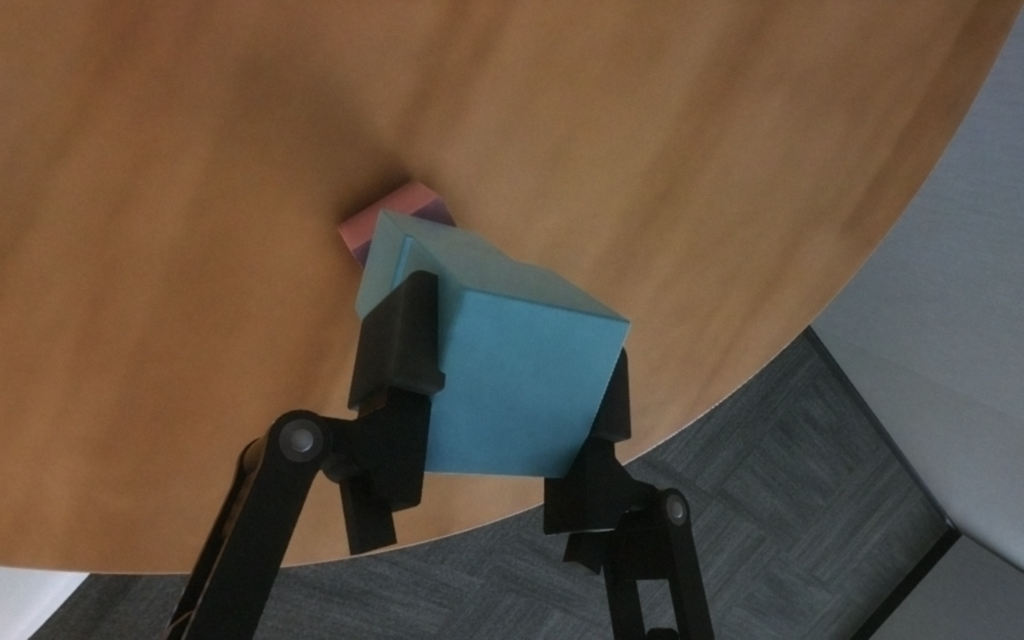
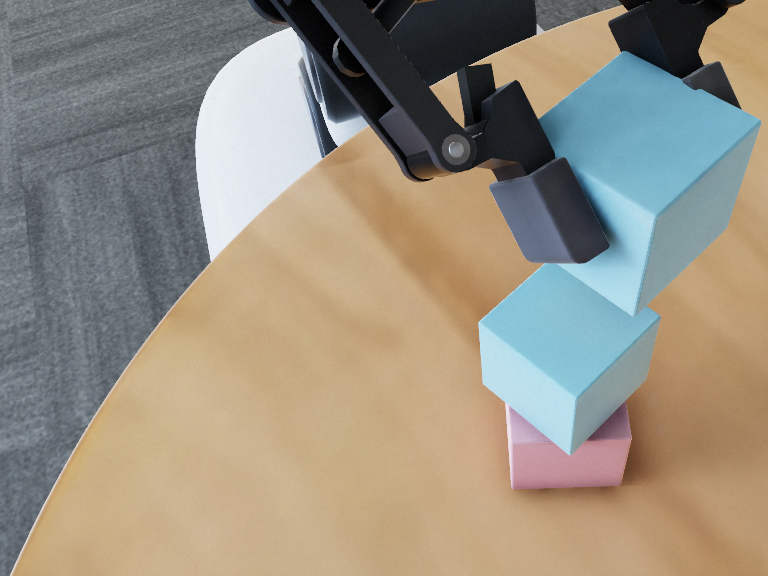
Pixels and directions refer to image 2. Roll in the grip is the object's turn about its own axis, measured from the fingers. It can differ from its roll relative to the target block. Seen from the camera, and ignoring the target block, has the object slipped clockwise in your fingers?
No

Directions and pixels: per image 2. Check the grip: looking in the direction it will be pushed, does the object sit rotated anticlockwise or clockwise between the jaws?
It sits rotated anticlockwise between the jaws.

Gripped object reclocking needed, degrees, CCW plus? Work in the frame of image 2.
-8°

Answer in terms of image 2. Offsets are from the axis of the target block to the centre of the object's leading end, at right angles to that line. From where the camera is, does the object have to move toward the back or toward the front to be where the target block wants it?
front

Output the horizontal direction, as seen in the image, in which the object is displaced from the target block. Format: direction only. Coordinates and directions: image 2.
right

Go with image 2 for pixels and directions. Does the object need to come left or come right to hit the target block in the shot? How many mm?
Left, 8.9 mm
